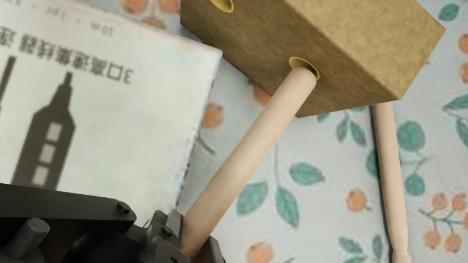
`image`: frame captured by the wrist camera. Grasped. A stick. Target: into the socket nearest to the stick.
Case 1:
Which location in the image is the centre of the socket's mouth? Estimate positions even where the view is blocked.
(303, 69)
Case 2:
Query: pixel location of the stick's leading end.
(307, 72)
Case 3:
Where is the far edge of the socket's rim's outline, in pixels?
(300, 74)
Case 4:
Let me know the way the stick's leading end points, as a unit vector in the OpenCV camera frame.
[0.59, -0.78, 0.21]
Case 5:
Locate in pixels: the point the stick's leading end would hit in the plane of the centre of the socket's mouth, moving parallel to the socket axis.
(309, 70)
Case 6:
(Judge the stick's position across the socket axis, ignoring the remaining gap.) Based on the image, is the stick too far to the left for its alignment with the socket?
No
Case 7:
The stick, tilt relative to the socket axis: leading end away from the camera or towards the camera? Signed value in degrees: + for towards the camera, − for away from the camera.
-4.0
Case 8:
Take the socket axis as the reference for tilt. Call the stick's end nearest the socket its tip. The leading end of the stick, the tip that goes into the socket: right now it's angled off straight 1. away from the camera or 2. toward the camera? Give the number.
1
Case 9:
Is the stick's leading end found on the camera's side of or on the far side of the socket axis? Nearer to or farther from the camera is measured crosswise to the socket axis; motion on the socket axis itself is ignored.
Camera's side
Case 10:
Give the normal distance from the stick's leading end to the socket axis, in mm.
4 mm
